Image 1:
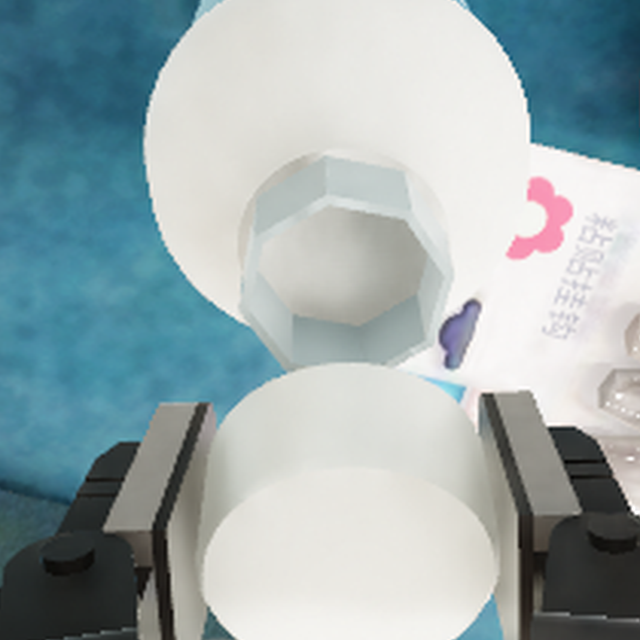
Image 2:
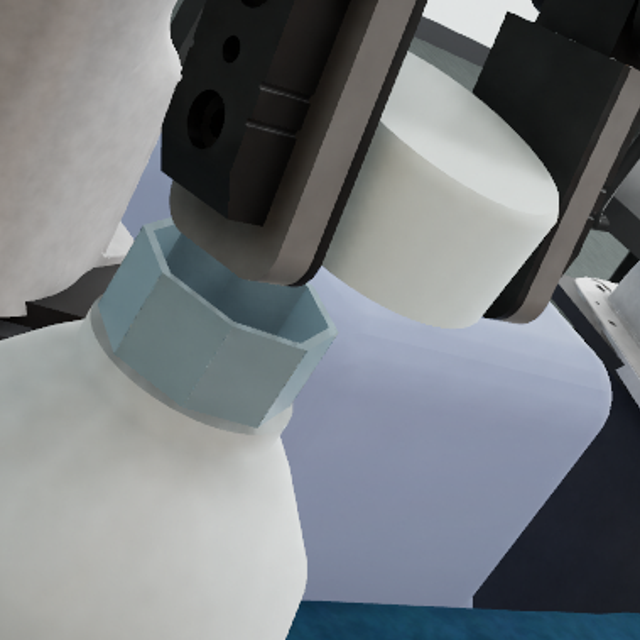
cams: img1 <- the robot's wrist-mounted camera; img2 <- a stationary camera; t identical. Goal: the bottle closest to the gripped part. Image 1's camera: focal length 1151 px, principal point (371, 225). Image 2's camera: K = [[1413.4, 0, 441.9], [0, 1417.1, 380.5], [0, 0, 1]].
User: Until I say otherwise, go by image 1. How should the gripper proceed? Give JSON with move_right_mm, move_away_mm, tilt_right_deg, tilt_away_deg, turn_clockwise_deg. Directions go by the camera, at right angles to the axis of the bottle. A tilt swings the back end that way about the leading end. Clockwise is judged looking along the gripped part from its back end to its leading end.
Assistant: {"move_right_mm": 1.0, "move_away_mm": -15.5, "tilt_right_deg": 0, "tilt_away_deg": -5, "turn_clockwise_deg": 0}
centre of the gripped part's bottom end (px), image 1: (346, 473)
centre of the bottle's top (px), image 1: (345, 293)
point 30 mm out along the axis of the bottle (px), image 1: (352, 420)
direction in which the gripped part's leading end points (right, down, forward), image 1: [-0.04, -0.51, 0.86]
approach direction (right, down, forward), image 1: [-0.05, -0.44, 0.90]
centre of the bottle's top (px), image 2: (242, 279)
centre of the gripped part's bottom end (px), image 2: (369, 229)
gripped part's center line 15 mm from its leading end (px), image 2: (437, 137)
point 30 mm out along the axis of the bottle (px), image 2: (354, 98)
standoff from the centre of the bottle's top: 19.8 mm
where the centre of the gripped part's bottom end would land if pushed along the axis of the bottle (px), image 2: (291, 350)
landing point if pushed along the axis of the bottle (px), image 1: (343, 387)
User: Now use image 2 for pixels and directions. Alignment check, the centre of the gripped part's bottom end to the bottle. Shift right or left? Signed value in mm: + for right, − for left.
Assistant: -10.5
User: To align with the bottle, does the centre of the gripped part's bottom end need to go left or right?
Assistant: left
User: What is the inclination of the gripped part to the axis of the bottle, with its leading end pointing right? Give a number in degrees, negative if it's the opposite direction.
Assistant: -3
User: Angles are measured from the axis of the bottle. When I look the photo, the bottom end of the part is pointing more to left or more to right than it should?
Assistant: left
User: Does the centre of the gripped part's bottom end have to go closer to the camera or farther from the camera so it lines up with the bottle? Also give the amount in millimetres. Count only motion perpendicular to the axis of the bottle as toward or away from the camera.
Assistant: farther, 11.5 mm
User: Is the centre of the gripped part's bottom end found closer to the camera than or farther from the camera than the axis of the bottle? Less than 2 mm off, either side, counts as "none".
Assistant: closer
